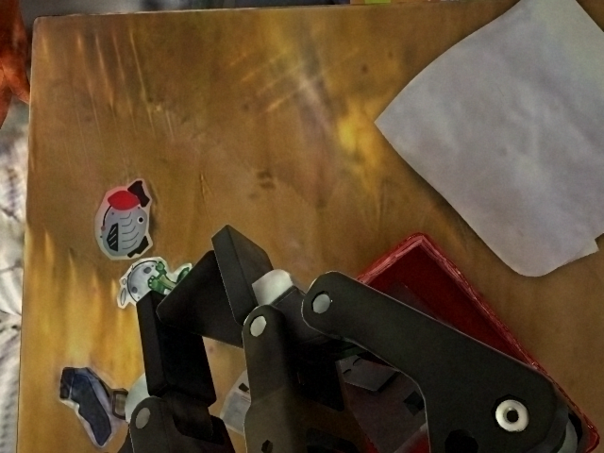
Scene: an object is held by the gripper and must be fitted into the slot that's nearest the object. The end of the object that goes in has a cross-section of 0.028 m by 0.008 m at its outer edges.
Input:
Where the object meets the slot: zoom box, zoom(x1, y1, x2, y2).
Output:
zoom(330, 320, 440, 430)
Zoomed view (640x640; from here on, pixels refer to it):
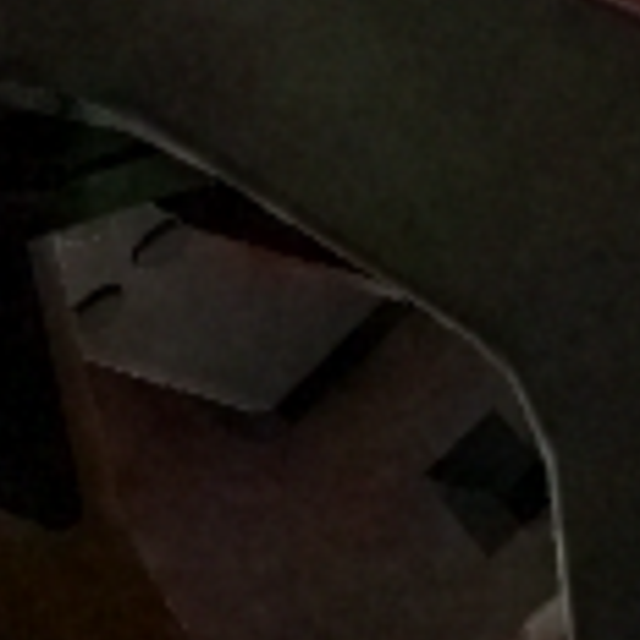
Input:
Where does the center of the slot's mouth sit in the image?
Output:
(331, 291)
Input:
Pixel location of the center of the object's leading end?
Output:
(343, 293)
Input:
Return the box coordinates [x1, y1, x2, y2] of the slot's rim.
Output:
[183, 139, 484, 444]
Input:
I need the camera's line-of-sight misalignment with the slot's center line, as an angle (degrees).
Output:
21 degrees
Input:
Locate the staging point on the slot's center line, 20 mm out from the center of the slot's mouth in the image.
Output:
(254, 260)
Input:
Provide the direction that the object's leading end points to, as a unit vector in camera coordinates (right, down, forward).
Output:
[0.51, 0.38, 0.77]
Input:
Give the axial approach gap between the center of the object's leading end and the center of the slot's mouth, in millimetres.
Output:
4 mm
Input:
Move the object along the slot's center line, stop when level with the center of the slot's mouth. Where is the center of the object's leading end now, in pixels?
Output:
(358, 299)
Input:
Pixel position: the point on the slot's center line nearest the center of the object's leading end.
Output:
(316, 285)
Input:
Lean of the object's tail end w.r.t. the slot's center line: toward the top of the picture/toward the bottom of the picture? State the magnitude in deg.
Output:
0 degrees
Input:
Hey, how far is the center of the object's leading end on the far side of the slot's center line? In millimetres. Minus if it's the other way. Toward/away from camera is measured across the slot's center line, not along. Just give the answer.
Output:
-3
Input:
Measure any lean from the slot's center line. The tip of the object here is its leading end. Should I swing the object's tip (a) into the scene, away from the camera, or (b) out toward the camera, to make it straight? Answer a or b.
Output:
a
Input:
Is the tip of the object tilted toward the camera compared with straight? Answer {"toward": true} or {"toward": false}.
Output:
{"toward": true}
